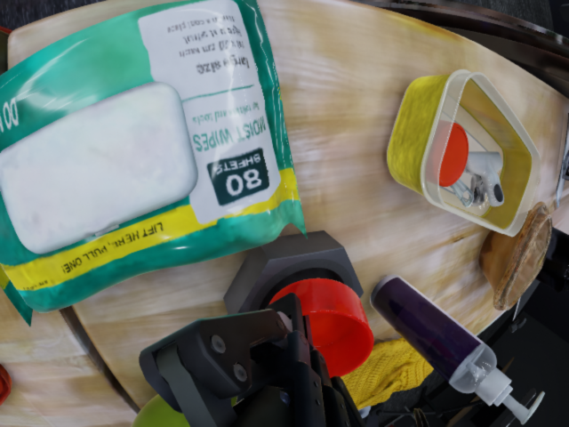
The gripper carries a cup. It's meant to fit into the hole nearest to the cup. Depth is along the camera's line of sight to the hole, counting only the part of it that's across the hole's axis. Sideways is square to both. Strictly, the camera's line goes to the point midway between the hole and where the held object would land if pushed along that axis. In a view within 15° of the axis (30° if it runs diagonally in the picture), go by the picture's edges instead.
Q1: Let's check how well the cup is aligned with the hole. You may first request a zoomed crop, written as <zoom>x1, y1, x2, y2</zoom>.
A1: <zoom>250, 210, 430, 390</zoom>
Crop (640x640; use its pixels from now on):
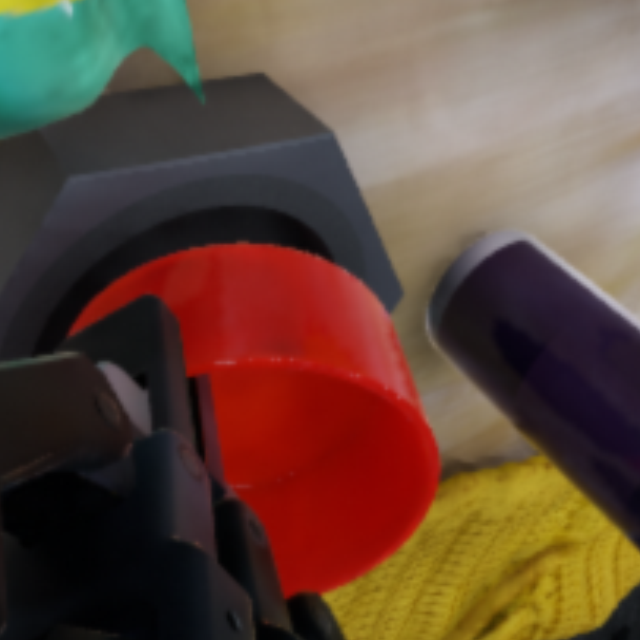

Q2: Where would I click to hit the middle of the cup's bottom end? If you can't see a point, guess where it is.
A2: (229, 376)

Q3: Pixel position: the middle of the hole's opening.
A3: (192, 352)

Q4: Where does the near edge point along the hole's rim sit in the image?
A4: (118, 245)

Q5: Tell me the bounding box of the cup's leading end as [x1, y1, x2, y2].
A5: [59, 239, 395, 485]

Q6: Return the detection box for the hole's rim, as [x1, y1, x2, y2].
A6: [27, 205, 339, 475]

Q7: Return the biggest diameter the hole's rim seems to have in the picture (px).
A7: 340

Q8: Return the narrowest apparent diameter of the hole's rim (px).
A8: 231

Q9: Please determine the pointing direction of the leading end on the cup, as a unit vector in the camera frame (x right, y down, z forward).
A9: [0.02, -0.38, 0.93]

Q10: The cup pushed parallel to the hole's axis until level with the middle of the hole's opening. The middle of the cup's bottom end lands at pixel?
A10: (191, 323)

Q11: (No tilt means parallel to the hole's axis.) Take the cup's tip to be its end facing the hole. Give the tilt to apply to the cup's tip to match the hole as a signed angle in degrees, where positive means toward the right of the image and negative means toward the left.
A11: -20°

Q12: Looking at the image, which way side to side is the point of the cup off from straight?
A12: Right

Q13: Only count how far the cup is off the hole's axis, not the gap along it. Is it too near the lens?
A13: Yes

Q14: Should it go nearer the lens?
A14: No
